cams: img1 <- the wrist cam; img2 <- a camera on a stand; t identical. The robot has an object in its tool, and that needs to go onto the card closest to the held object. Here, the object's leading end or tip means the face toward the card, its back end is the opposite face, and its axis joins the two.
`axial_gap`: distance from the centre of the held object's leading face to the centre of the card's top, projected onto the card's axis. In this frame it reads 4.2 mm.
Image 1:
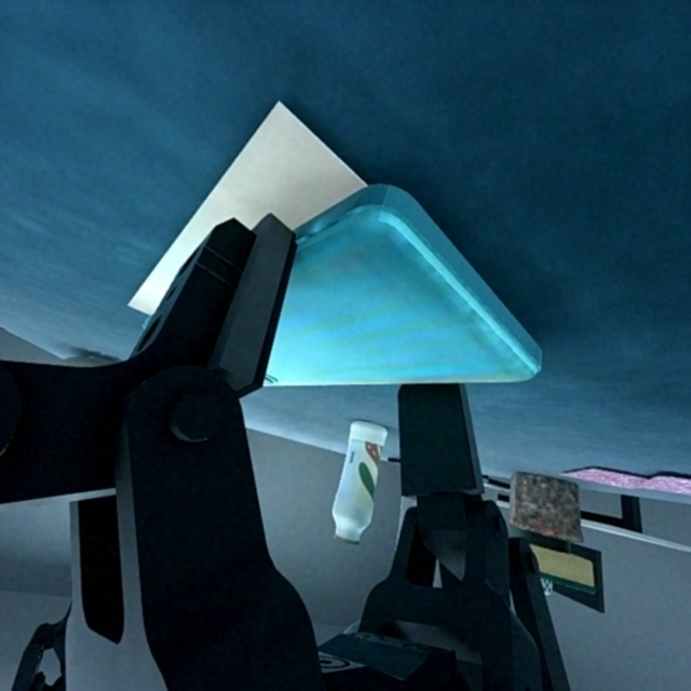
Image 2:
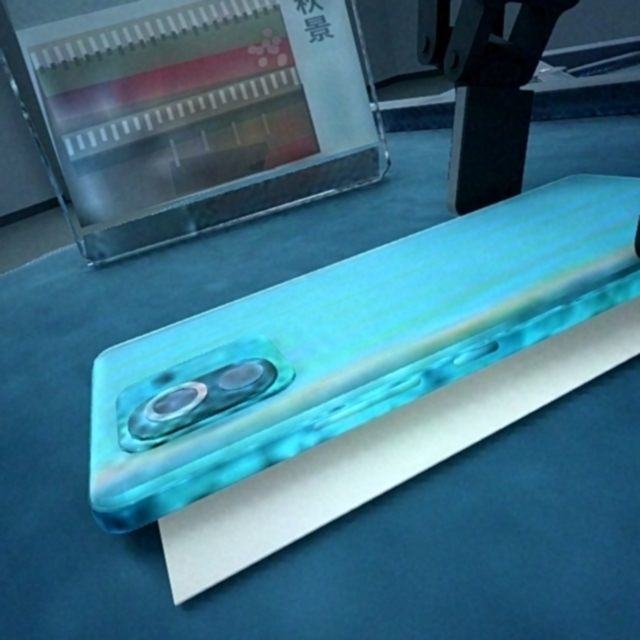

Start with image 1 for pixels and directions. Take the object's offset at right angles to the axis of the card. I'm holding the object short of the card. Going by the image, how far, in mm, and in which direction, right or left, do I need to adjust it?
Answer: 0.7 mm, left
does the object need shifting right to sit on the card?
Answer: no
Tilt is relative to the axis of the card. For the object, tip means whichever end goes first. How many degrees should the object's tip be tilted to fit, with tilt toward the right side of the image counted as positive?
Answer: -3.6°
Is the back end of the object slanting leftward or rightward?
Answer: It slants leftward.
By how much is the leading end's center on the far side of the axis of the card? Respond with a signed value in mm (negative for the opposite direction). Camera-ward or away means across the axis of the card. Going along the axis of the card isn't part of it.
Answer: +0.1
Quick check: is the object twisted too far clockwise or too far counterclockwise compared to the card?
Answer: clockwise
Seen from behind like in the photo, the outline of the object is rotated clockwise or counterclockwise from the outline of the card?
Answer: clockwise
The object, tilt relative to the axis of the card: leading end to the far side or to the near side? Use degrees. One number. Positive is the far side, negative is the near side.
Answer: +0.5
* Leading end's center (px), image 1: [283, 331]
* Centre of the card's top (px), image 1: [284, 321]
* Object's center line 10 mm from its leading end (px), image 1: [273, 354]
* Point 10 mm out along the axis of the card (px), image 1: [277, 344]
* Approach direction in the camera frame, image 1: [0.23, -0.90, 0.36]
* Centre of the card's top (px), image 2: [417, 321]
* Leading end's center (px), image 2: [416, 307]
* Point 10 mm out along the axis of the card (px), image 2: [411, 285]
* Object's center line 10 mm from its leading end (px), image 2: [408, 270]
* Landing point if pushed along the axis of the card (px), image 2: [419, 321]
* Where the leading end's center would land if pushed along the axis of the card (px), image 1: [286, 322]
